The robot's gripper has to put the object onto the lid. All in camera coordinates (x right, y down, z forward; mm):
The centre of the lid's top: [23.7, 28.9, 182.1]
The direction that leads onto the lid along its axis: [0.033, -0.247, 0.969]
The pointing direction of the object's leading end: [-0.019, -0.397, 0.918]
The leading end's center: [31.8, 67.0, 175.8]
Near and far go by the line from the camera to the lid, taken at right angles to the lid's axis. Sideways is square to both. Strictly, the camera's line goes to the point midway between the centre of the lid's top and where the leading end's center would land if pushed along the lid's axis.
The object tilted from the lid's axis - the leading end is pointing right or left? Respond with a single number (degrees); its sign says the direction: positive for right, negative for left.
-0.7

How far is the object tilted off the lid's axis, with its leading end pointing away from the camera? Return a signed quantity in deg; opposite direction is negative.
-9.6

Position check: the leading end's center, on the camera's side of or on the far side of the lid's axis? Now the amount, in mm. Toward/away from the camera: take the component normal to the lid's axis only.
far side, 36.4 mm
